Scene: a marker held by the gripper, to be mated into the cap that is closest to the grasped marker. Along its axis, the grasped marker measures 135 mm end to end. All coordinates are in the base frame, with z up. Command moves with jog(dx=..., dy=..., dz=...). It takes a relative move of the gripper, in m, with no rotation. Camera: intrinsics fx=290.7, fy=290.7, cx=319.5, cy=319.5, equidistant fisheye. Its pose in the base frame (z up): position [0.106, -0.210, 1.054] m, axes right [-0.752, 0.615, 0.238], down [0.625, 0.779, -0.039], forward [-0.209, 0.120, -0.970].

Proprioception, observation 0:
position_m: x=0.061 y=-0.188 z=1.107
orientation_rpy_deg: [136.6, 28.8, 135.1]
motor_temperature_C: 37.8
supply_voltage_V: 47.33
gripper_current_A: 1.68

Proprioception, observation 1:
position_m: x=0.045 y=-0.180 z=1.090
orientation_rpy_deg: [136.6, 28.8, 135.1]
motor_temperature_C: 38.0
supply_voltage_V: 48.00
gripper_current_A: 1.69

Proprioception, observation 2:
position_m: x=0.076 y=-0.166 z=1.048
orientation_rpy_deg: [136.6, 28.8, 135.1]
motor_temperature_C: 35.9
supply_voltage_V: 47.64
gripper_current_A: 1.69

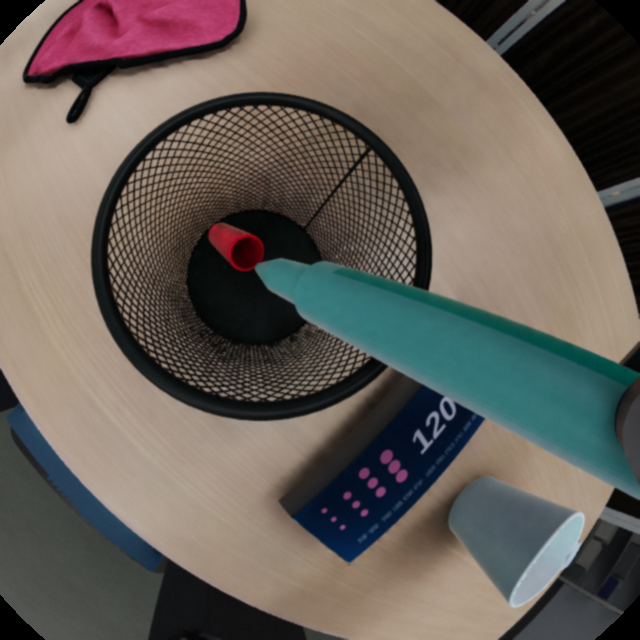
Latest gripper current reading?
1.69 A

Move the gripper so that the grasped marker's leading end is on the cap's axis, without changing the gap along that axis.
jog(dx=-0.003, dy=0.003, dz=-0.002)
